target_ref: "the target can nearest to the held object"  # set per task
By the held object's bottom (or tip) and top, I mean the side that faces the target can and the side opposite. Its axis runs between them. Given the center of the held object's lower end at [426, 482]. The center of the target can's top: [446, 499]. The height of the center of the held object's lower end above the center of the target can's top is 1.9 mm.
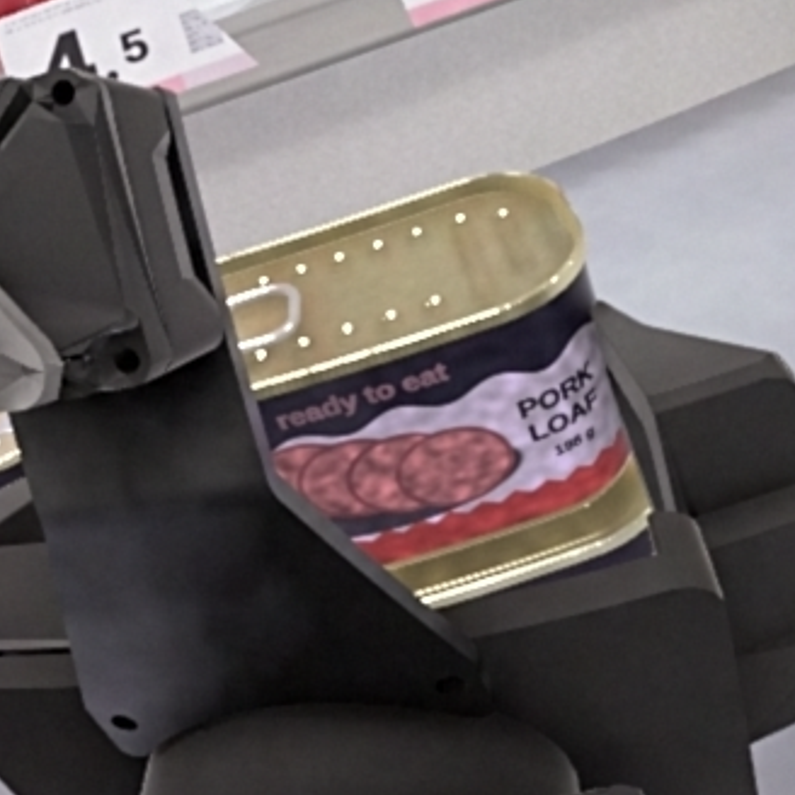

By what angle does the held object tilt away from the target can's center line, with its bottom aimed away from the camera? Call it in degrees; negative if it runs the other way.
-1.9
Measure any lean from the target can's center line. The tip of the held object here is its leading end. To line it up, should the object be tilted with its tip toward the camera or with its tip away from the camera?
Tilt it 1.9° with its tip away from the camera.
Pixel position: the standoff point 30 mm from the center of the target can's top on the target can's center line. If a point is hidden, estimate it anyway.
[408, 408]
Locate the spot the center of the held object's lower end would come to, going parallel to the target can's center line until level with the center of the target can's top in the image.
[428, 487]
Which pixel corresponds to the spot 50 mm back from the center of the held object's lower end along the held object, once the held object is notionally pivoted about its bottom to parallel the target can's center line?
[359, 319]
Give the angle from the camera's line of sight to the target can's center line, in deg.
45.6°
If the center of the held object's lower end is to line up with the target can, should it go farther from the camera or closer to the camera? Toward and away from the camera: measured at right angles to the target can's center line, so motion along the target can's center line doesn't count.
Closer
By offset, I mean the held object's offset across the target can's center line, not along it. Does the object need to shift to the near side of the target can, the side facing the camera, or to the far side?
near
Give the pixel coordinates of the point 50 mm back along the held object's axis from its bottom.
[355, 316]
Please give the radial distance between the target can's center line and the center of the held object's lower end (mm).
7 mm
